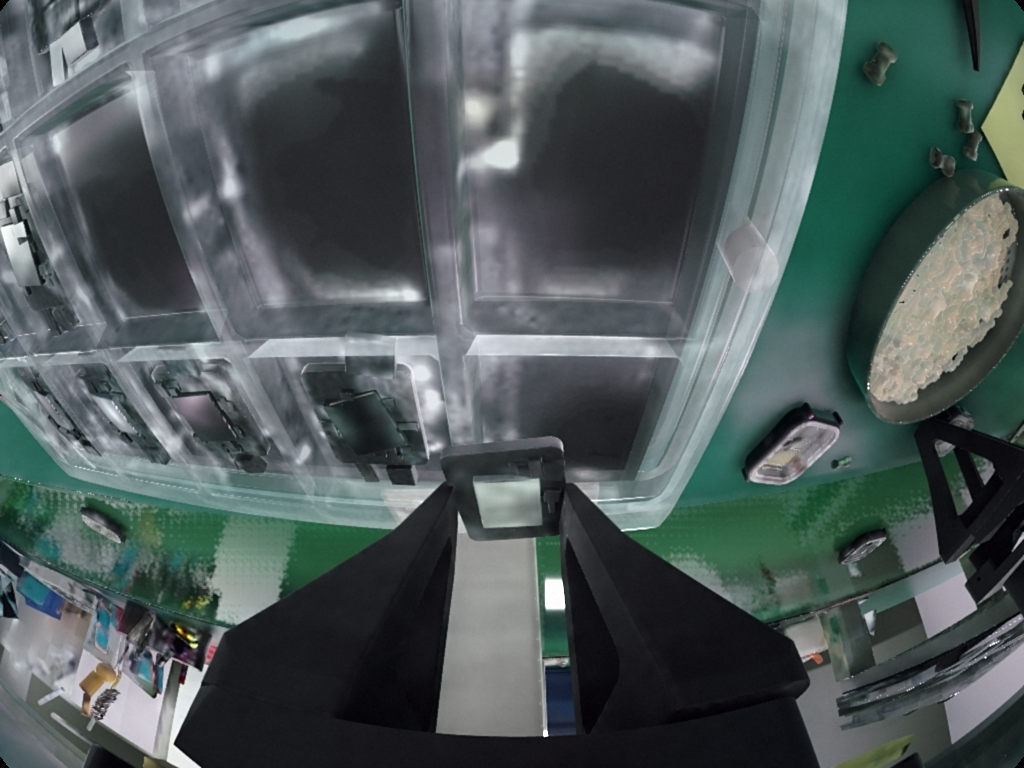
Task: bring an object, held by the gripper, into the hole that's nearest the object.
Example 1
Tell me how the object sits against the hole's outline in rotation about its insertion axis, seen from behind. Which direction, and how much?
Counterclockwise, 9 degrees

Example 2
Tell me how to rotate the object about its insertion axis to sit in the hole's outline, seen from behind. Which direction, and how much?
Clockwise, 9 degrees

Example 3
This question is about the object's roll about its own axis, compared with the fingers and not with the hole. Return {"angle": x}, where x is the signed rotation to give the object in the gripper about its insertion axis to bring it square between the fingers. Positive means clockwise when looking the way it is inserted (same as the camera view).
{"angle": 9}

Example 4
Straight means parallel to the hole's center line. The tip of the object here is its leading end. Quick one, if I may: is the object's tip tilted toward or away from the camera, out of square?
Away

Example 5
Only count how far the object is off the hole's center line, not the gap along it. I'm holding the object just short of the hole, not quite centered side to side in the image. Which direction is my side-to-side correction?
Rightward.

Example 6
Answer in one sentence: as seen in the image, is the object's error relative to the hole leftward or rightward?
Its error is leftward.

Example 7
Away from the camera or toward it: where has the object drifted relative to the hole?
Away from it

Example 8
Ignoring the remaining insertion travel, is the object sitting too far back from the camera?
Yes.

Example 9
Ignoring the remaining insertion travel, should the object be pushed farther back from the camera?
No.
